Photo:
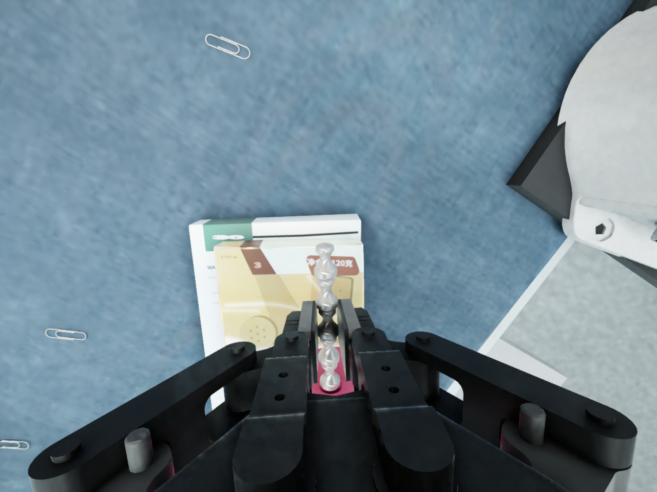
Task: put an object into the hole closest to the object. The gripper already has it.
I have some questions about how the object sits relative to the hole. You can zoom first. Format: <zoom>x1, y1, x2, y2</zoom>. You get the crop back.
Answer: <zoom>290, 300, 390, 400</zoom>
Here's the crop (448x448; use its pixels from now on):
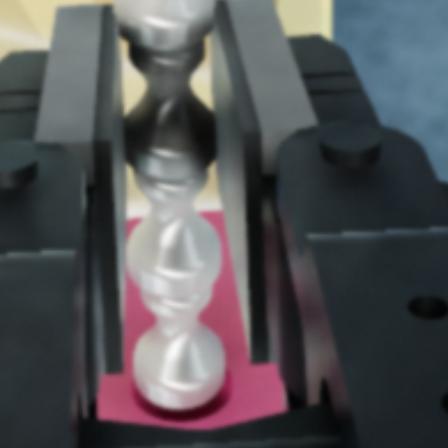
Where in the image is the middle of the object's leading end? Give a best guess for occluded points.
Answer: [179, 379]
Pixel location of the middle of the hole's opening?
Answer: [182, 386]
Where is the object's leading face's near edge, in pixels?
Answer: [181, 414]
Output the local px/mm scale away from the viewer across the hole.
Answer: 5.6
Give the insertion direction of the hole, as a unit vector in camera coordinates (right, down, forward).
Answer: [0.03, 0.97, 0.24]
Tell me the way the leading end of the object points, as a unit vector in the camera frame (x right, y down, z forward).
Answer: [0.03, 0.94, 0.34]
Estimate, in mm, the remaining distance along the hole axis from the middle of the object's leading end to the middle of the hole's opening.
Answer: 1 mm
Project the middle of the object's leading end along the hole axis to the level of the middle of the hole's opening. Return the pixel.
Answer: [180, 384]
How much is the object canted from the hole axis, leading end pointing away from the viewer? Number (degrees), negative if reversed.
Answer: 6
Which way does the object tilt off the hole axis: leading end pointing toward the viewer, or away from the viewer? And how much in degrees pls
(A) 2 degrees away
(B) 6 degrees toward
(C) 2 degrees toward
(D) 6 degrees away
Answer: D
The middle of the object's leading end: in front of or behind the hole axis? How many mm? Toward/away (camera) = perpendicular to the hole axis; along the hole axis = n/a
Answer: 0 mm
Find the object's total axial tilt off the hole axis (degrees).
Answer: 6
